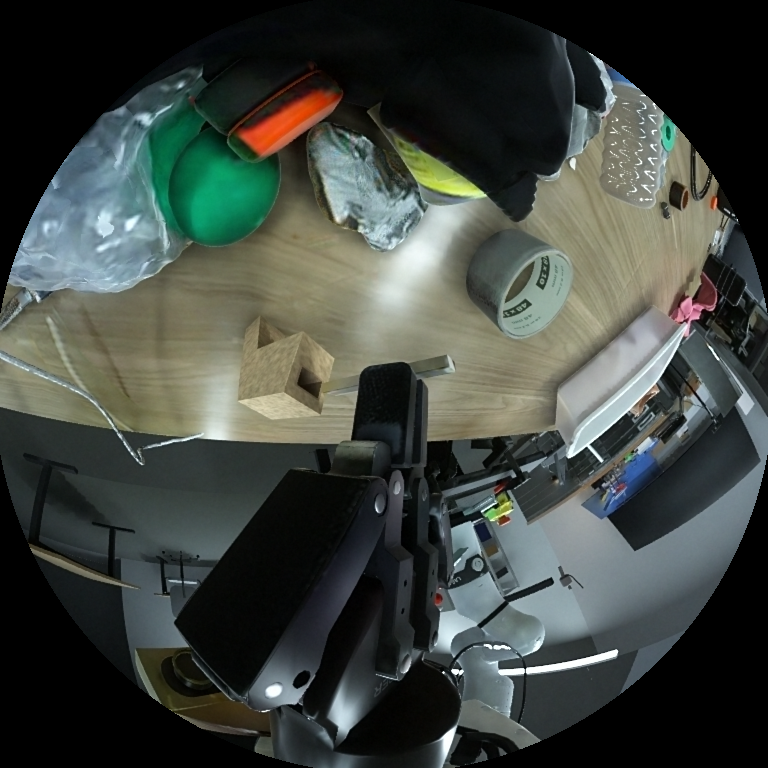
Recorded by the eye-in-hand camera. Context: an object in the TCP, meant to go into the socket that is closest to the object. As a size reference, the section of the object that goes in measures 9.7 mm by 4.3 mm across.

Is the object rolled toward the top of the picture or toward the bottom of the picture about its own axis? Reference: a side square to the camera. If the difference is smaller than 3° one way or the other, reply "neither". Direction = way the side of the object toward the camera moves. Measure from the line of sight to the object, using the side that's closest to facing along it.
up

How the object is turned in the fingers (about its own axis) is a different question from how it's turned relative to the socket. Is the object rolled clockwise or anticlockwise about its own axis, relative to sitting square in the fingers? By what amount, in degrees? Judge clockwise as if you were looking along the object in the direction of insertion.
anticlockwise, 12°

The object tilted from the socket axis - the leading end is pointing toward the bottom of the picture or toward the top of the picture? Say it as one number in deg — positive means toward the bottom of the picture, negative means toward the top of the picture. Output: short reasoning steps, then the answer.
Leading end at [328, 390]
50 mm back along its center line: [433, 367]
If it were straight, that would be at [432, 373]
The difference has a component of 5.5 px toward the top of the picture
At about 2.69 px/mm, that's 5.5 / 2.69 = 2.0 mm
Its tail end leans asin(2.0 / 50) = 2° that way, so its leading end points toward the bottom of the picture
Final answer: 2

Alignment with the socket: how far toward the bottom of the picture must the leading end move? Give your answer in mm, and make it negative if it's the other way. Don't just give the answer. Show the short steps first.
Leading end at [328, 390], socket at [310, 382]
Gap along the axis ≈ 11.5 mm
Pushed straight in, it lands at [310, 392]
Its miss has a component of 10.0 px toward the bottom of the picture
Scale that way ≈ 2.06 px/mm
Offset = 10.0 / 2.06 = 4.9 mm
Final answer: -4.9

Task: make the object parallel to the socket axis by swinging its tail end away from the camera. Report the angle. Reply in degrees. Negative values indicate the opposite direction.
-3

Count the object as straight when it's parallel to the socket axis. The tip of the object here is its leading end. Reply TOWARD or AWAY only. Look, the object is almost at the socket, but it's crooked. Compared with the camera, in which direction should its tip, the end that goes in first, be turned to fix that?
AWAY

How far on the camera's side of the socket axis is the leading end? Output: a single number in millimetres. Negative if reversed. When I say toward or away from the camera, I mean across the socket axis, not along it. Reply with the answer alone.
0.8

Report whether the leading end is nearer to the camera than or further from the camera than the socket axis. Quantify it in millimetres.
nearer, 0.8 mm

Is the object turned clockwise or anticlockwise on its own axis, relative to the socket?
anticlockwise

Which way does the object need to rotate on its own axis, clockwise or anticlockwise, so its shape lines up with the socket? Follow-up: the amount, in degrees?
clockwise, 16°
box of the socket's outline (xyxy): [296, 366, 322, 398]
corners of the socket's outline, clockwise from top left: [302, 366], [322, 381], [317, 398], [296, 384]
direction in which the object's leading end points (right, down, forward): [-0.88, 0.18, 0.43]
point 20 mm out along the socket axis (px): [341, 376]
